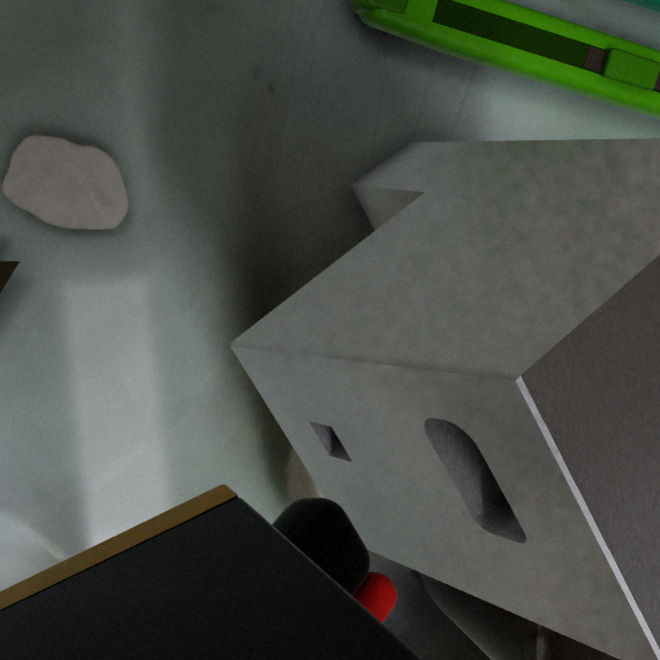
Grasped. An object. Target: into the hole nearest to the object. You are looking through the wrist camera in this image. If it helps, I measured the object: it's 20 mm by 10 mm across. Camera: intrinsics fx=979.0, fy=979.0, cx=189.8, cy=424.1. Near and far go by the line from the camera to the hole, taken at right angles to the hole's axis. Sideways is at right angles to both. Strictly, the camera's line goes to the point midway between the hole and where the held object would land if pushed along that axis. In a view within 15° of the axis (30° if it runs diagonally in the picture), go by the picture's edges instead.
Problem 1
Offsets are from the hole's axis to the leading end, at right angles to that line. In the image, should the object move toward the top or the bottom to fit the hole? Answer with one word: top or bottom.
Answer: bottom

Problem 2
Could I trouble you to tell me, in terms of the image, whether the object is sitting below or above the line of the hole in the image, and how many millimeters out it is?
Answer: Above, 4.4 mm

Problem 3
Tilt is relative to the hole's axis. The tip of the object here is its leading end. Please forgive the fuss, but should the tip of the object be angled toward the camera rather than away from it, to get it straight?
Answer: Yes

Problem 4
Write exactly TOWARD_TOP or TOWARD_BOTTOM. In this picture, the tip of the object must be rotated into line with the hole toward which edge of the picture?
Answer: TOWARD_BOTTOM

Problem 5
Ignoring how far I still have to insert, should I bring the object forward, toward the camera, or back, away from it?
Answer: I should bring it forward.
